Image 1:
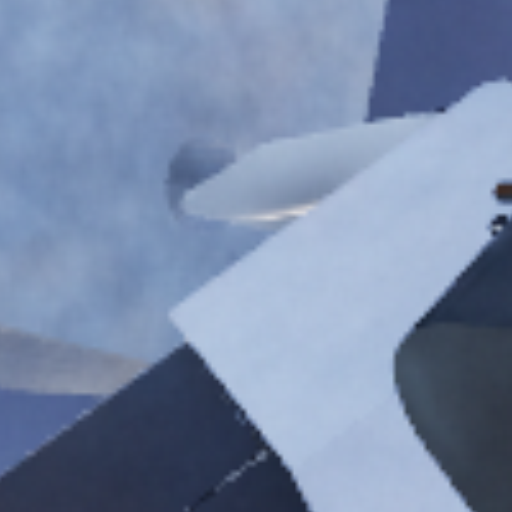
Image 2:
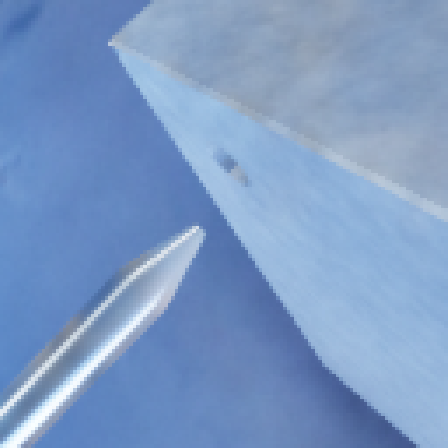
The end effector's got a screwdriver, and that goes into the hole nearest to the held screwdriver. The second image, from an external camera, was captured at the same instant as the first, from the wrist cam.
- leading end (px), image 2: x=201, y=228
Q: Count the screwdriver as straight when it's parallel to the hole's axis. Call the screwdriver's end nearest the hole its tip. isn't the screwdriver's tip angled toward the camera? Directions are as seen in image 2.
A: yes
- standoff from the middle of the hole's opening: 7.7 mm
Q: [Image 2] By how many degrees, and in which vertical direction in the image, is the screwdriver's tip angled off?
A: 4° up
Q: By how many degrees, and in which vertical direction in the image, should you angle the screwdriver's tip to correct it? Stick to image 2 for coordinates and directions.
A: 4° down
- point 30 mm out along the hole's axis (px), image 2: x=19, y=350
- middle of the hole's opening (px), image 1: x=204, y=184
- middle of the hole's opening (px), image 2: x=227, y=163
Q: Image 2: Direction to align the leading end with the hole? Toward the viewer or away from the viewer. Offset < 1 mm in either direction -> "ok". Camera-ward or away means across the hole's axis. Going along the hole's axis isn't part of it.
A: away
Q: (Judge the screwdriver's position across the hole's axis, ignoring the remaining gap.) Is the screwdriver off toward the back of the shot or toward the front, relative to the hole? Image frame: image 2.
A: Toward the front
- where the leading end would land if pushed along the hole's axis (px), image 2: x=262, y=173
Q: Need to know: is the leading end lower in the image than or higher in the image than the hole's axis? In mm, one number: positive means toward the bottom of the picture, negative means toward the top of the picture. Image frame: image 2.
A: +3.1
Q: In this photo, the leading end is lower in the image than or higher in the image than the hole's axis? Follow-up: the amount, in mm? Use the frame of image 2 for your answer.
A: 3.1 mm lower
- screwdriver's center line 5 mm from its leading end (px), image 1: x=244, y=194
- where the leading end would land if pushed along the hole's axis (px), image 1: x=112, y=202
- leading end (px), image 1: x=189, y=203
